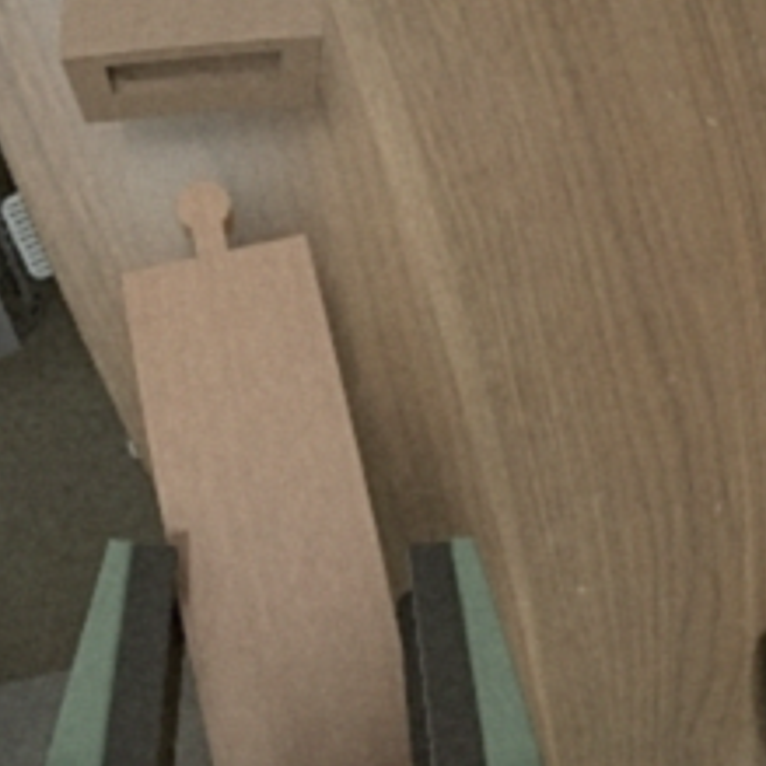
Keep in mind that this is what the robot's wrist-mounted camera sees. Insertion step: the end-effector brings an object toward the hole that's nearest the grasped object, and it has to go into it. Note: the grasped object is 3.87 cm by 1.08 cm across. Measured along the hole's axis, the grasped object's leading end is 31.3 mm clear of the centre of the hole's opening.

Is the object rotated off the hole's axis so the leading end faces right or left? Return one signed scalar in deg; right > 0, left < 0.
-7
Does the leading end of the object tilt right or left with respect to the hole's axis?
Left
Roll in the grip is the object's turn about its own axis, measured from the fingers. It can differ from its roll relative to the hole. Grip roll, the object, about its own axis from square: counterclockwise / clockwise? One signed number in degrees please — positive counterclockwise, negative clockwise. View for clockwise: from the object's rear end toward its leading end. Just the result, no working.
2
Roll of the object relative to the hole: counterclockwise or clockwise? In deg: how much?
3 degrees counterclockwise
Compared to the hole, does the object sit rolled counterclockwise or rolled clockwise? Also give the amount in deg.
3 degrees counterclockwise
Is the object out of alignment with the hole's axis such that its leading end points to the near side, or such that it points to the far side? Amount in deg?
1 degree to the far side
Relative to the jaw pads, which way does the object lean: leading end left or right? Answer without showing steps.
Left
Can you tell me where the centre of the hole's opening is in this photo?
(195, 72)
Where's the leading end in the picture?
(201, 191)
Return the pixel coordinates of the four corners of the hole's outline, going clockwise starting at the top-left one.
(104, 66), (282, 50), (281, 81), (113, 95)
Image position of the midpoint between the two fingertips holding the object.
(292, 575)
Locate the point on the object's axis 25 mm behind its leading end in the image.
(222, 298)
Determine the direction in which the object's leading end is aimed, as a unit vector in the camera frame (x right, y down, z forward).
[-0.20, -0.92, 0.33]
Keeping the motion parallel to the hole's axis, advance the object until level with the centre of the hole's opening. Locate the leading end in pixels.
(194, 72)
